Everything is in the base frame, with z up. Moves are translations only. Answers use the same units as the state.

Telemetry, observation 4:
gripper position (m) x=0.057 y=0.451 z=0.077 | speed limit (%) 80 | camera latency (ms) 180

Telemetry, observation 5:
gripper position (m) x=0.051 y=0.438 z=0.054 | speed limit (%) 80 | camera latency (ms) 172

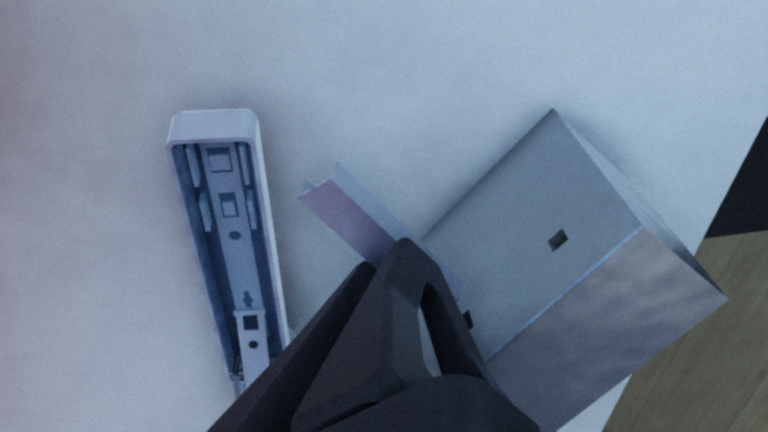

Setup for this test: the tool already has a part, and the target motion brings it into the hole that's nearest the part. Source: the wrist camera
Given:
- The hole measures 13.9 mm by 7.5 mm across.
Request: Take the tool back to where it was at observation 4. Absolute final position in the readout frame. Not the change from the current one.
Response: x=0.057 y=0.451 z=0.077
